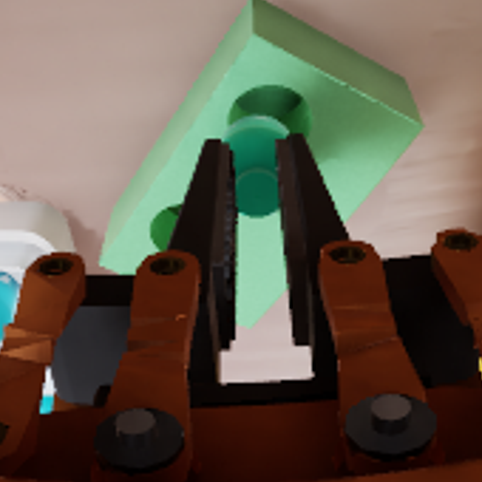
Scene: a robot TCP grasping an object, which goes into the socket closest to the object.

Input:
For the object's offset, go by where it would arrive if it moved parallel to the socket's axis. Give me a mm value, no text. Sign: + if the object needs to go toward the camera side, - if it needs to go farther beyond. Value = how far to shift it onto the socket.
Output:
7.8

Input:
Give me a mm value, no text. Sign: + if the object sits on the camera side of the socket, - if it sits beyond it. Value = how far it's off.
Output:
-7.8

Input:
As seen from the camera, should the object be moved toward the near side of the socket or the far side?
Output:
near

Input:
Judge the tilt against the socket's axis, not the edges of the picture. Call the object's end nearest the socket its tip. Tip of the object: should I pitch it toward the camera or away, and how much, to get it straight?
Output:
Toward, 17°

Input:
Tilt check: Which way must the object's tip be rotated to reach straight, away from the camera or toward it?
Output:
The tip must be rotated 17° toward the camera.

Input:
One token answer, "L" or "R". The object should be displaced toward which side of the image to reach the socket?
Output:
R

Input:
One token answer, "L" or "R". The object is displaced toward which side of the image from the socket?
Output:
L
